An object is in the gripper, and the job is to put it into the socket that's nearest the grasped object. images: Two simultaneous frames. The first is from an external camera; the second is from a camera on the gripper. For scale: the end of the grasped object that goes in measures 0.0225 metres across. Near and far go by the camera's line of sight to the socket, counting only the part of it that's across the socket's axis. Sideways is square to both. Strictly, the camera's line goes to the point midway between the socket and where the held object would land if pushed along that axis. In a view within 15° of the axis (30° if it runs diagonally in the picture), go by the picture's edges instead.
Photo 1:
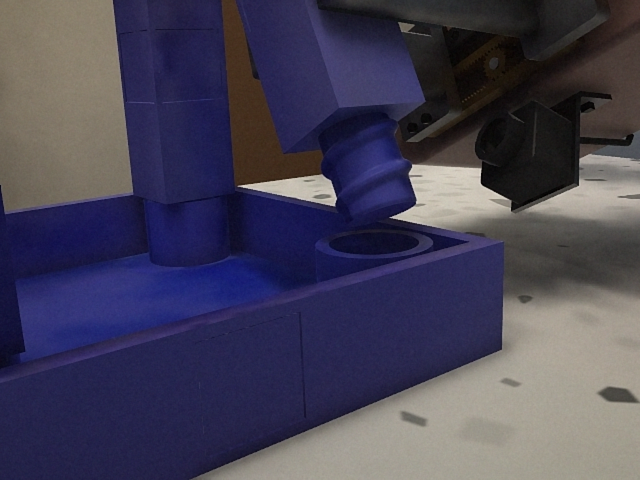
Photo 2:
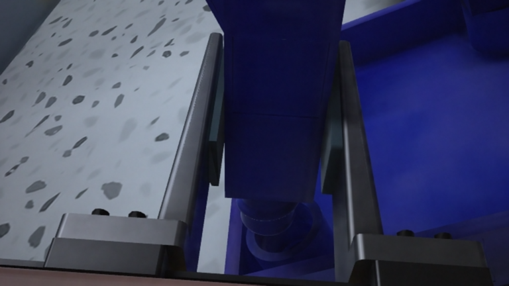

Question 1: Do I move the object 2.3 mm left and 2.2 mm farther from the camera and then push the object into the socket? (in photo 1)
No. Swing the object's rear end 17 deg right and 22 deg closer to the camera, pivoting on its bottom. Then make that move, and guide it straight in.
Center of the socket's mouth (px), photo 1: (373, 242)
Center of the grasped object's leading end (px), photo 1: (381, 214)
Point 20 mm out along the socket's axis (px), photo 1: (371, 171)
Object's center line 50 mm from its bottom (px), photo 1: (327, 48)
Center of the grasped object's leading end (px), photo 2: (267, 215)
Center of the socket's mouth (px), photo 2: (283, 226)
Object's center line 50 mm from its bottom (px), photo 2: (274, 116)
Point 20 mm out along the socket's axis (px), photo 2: (262, 193)
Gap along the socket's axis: 8.5 mm
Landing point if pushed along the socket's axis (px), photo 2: (275, 228)
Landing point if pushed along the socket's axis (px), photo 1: (382, 244)
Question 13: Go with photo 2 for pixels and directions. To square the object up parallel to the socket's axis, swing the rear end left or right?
Left
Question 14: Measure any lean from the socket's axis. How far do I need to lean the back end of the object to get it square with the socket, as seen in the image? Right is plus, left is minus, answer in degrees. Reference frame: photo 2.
-24°
